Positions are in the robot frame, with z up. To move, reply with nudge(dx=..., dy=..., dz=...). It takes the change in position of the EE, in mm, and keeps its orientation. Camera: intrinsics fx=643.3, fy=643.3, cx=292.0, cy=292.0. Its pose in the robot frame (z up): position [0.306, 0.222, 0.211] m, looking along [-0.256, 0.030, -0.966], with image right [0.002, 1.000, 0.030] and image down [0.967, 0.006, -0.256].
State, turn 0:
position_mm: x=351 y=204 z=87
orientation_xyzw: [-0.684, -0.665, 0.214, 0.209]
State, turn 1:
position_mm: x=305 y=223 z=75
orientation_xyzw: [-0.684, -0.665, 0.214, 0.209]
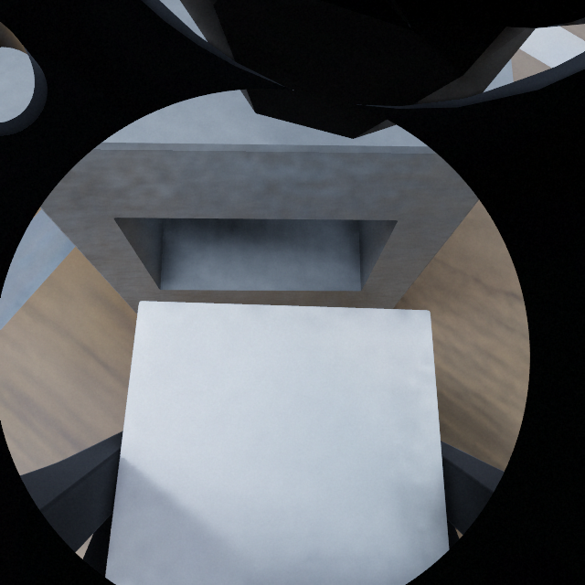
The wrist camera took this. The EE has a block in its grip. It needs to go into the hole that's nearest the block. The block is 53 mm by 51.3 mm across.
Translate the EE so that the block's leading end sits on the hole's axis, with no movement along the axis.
nudge(dx=0, dy=-5, dz=-9)
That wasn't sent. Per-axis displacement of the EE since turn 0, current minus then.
x=-46 y=19 z=-12
